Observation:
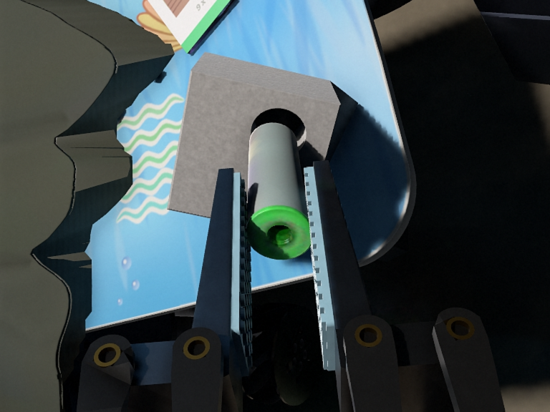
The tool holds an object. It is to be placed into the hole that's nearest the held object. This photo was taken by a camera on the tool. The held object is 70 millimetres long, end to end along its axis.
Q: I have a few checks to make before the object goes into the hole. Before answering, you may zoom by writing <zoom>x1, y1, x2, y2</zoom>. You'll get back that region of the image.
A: <zoom>180, 100, 340, 260</zoom>
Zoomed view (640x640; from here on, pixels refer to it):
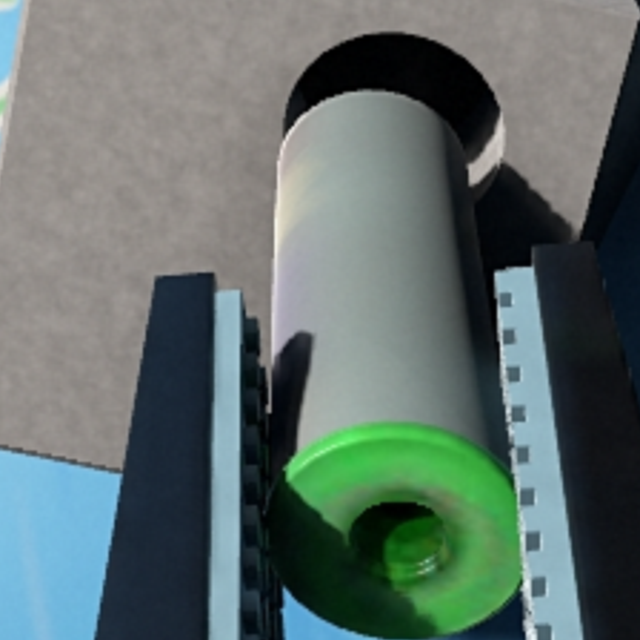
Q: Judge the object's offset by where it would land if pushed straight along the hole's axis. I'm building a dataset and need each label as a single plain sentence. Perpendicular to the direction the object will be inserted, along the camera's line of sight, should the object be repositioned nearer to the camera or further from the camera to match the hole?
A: It should be repositioned nearer to the camera.
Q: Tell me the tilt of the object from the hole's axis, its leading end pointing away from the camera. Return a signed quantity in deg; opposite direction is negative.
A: -8
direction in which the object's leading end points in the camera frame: [-0.02, -0.51, 0.86]
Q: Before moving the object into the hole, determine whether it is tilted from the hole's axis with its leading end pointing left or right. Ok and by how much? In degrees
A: left, 1°
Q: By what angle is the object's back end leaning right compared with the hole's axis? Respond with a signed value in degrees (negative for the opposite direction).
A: 1
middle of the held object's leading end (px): (372, 165)
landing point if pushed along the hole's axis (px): (372, 155)
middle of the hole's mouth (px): (393, 135)
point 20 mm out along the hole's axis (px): (395, 192)
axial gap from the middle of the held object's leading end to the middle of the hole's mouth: 3.7 mm
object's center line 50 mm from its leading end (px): (383, 420)
